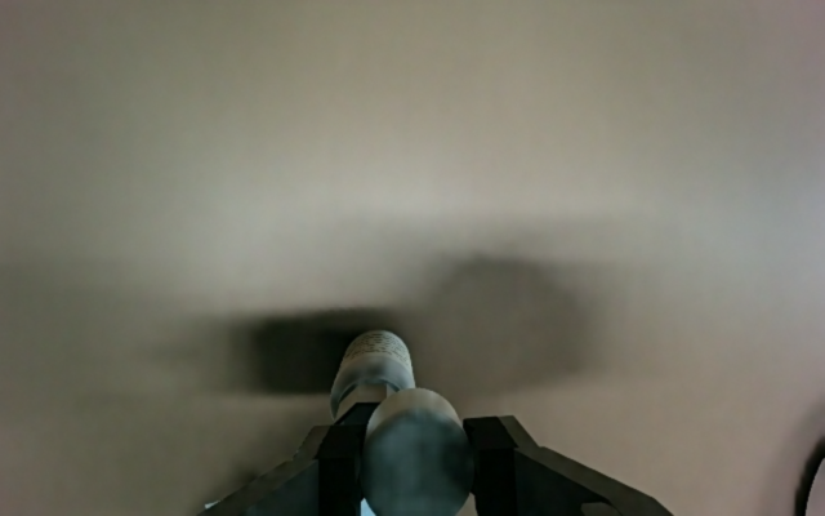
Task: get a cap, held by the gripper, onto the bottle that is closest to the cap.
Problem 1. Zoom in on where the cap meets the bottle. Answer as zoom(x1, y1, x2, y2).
zoom(270, 286, 500, 516)
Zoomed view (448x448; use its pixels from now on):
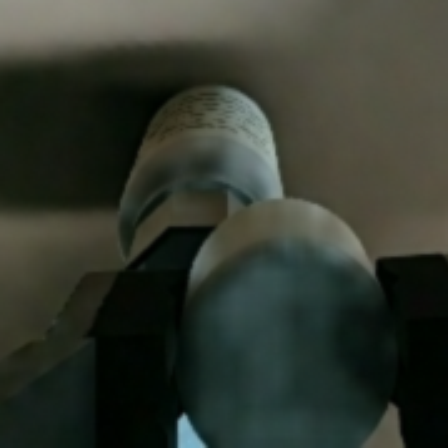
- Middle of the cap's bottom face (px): (281, 295)
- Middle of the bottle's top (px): (196, 293)
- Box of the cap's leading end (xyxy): [186, 196, 373, 396]
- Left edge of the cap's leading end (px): (186, 302)
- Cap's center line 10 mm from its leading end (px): (286, 339)
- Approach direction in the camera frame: [-0.10, -0.06, 0.99]
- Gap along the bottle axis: 2.9 mm
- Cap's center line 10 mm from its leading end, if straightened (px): (288, 350)
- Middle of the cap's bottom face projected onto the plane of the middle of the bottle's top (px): (279, 281)
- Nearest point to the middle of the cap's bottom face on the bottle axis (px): (195, 308)
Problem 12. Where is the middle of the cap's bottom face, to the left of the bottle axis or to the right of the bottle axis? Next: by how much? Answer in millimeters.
13.4 mm right
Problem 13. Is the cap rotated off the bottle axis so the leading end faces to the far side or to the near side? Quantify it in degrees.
8.9° to the far side
